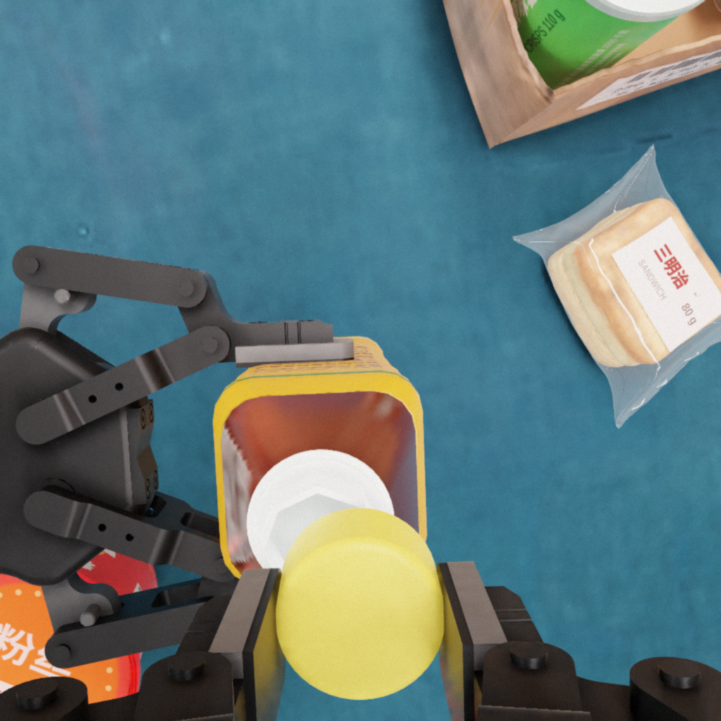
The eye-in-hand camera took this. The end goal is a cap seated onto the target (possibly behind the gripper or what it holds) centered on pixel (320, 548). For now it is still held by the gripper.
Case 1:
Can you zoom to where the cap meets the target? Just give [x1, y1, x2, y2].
[180, 381, 520, 721]
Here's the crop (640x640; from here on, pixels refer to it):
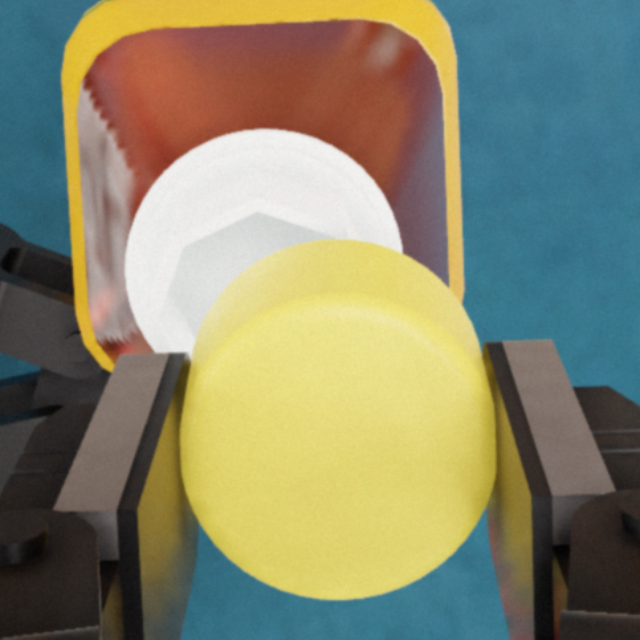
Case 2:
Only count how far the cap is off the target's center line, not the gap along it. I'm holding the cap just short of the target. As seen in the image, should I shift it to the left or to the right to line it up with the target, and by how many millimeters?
To the left, 7 mm
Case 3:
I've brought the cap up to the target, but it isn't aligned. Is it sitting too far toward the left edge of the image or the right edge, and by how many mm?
The right edge, 7 mm
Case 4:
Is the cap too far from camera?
Yes
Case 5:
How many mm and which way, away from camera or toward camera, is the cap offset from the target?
6 mm away from the camera.
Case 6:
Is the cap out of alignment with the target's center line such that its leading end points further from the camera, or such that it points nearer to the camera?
Nearer
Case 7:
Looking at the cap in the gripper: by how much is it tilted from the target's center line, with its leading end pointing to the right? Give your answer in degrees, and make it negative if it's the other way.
+1
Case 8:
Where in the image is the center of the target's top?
(264, 314)
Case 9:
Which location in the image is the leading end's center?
(336, 380)
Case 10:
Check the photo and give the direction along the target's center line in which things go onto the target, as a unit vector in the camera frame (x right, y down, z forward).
[-0.04, -0.10, 0.99]
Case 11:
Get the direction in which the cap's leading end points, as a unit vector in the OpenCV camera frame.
[-0.02, -0.13, 0.99]
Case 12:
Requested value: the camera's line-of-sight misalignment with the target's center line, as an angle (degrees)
19°
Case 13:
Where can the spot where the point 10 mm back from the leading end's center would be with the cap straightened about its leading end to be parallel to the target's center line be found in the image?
(340, 418)
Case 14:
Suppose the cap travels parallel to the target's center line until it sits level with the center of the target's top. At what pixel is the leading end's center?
(335, 368)
